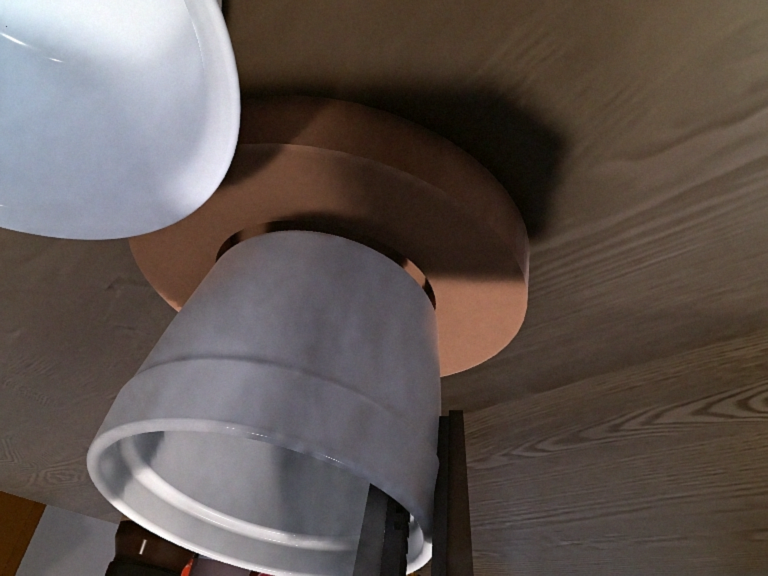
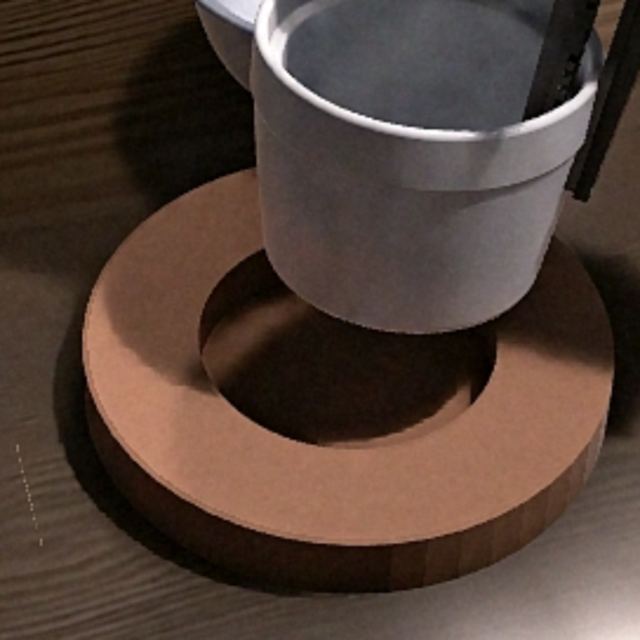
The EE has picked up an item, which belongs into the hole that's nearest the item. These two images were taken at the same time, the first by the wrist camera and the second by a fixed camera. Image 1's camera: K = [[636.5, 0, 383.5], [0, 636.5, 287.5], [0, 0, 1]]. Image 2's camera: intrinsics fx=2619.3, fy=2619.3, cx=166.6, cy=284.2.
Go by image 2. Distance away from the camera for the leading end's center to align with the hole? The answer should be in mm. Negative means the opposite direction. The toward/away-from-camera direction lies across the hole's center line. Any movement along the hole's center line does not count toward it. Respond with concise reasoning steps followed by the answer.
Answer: Image 2: leading end at x=400, y=251, hole at x=347, y=336
Image 1: leading end at x=324, y=311, hole at x=325, y=293
Let g be the gap along the axis, d the offset away from image 2's camera, and s the offset to the right in image 2
s ≈ 12.0 mm
In image 2 it looks 22.5 mm out along the axis: 0.69 g + 0.73 d - 0.01 s = 22.5
In image 1 it looks 5.5 mm out along the axis: 0.85 g - 0.42 d - 0.31 s = 5.5
Solving: g = 17.8 mm, d = 14.1 mm
Final answer: -14.1
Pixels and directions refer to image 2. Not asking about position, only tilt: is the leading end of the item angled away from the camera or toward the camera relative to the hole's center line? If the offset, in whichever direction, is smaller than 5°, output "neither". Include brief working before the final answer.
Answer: If it were straight, the item would be seen about 45° from end-on
It's seen about 53° from end-on
Its tail end leans 53 - 45 = 8° away from the camera, so its leading end points toward the camera
Final answer: Toward
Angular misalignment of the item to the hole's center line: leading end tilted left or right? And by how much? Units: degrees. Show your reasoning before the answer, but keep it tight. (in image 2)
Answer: Leading end at x=400, y=251
50 mm back along its center line: x=422, y=90
If it were straight, that would be at x=411, y=106
The difference has a component of 10.1 px right
At about 4.11 px/mm, that's 10.1 / 4.11 = 2.5 mm
Its tail end leans asin(2.5 / 50) = 3° that way, so its leading end points left
Final answer: 3° left
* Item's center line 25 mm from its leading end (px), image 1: x=303, y=378
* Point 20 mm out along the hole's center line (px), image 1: x=312, y=343
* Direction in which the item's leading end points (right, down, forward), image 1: [0.17, -0.73, 0.66]
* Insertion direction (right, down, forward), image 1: [0.16, -0.82, 0.55]
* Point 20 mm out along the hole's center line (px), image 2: x=350, y=281
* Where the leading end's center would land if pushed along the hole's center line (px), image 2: x=396, y=300
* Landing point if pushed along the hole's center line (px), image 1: x=336, y=265
